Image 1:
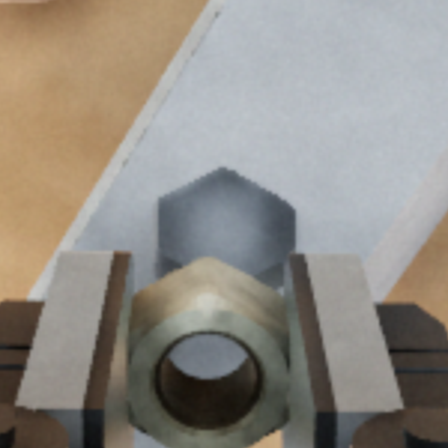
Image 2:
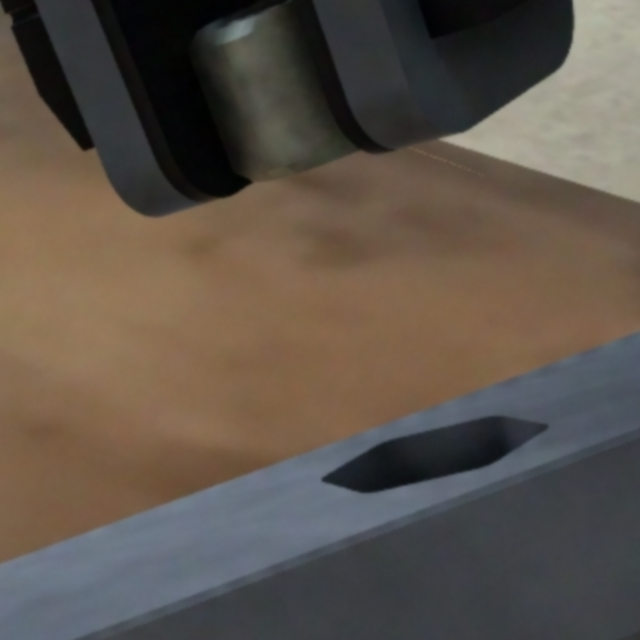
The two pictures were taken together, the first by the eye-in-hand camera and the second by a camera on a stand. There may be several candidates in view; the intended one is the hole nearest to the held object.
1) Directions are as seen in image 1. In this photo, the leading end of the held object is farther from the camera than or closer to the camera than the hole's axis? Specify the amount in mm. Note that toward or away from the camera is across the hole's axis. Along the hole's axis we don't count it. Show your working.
Image 1: leading end at (207, 335), hole at (223, 242)
Image 2: leading end at (345, 141), hole at (433, 453)
Let g be the gap along the axis, d the offset away from image 1's camera, and s the offset to the right in image 1
s ≈ -0.2 mm
In image 1 it looks 9.0 mm out along the axis: 0.43 g + 0.9 d = 9.0
In image 2 it looks 23.3 mm out along the axis: 0.97 g + 0.17 d + 0.16 s = 23.3
Solving: g = 24.3 mm, d = -1.6 mm
Answer: Closer, 1.6 mm

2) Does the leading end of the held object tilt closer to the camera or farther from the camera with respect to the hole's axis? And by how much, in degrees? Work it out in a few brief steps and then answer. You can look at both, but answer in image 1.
Leading end at (207, 335)
10 mm back along its center line: (208, 379)
If it were straight, that would be at (200, 388)
The difference has a component of 9.3 px closer to the camera
At about 9.66 px/mm, that's 9.3 / 9.66 = 1.0 mm
Its back end leans asin(1.0 / 10) = 6° that way, so its leading end points farther from the camera
Answer: Farther, 6 degrees

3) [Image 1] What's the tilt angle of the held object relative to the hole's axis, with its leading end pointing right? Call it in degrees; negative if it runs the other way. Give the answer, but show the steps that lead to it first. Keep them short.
Leading end at (207, 335)
10 mm back along its center line: (208, 379)
If it were straight, that would be at (200, 388)
The difference has a component of 6.6 px right
At about 11.05 px/mm, that's 6.6 / 11.05 = 0.6 mm
Its back end leans asin(0.6 / 10) = 3° that way, so its leading end points left
Answer: -3
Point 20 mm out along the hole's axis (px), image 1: (211, 328)
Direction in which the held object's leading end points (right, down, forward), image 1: [0.01, -0.27, 0.96]
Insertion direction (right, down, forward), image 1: [0.08, -0.35, 0.93]
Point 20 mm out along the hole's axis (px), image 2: (371, 194)
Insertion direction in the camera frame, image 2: [0.27, 0.90, 0.33]
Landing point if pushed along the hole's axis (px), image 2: (422, 460)
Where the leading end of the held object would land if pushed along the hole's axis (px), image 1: (222, 228)

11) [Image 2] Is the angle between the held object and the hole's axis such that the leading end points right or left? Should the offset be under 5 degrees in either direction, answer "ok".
Right

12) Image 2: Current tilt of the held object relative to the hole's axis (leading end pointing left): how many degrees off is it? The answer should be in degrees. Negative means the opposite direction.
-6
